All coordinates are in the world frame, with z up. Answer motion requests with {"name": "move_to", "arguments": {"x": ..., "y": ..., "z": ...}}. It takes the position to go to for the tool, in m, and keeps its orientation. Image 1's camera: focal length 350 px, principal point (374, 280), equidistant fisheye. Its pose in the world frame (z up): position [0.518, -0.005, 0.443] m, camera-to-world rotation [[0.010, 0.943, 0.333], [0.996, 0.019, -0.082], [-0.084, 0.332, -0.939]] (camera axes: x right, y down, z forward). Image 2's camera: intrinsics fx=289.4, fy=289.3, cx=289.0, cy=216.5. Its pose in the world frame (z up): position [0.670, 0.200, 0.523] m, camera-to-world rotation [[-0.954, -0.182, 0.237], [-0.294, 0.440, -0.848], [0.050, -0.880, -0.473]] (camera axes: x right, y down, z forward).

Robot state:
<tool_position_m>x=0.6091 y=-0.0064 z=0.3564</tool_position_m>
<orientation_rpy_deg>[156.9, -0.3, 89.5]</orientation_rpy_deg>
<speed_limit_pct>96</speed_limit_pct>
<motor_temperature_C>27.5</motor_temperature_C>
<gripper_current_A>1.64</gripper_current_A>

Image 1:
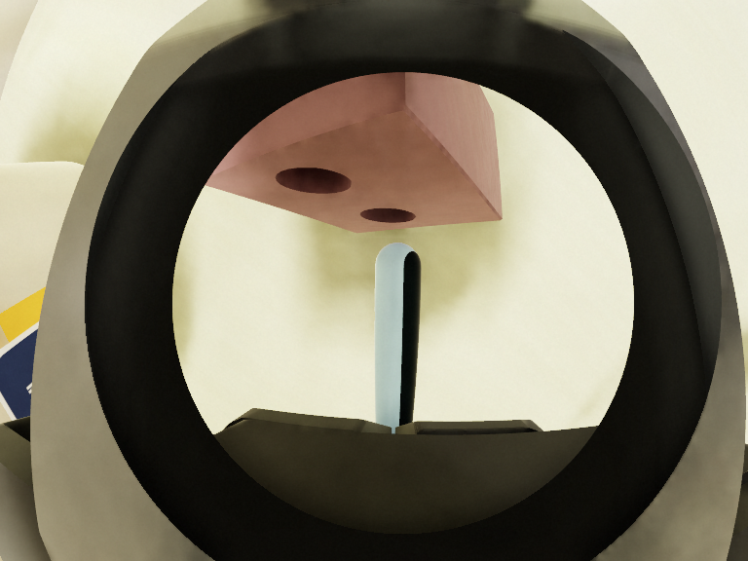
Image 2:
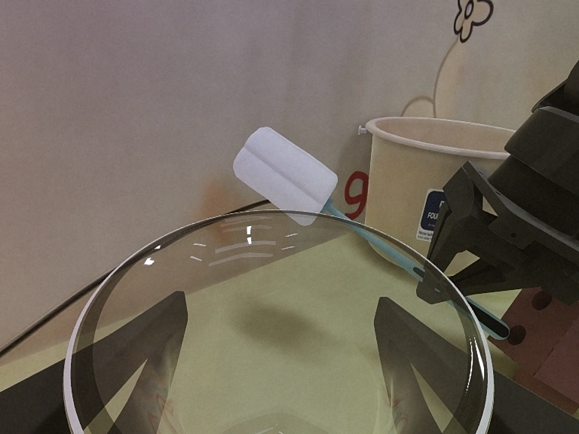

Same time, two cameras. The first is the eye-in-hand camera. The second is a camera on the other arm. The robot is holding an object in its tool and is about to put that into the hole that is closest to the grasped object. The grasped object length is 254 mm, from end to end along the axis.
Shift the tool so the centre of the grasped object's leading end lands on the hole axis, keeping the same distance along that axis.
{"name": "move_to", "arguments": {"x": 0.6078, "y": -0.0096, "z": 0.3593}}
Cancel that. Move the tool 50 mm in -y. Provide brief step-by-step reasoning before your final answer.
Now at x=0.6091 y=-0.0064 z=0.3564
Move by x=0.0000 y=-0.0500 z=0.0000
x: 0.6091 + 0.0000 = 0.6091
y: -0.0064 - 0.0500 = -0.0564
z: 0.3564 + 0.0000 = 0.3564
Answer: {"name": "move_to", "arguments": {"x": 0.6091, "y": -0.0564, "z": 0.3564}}
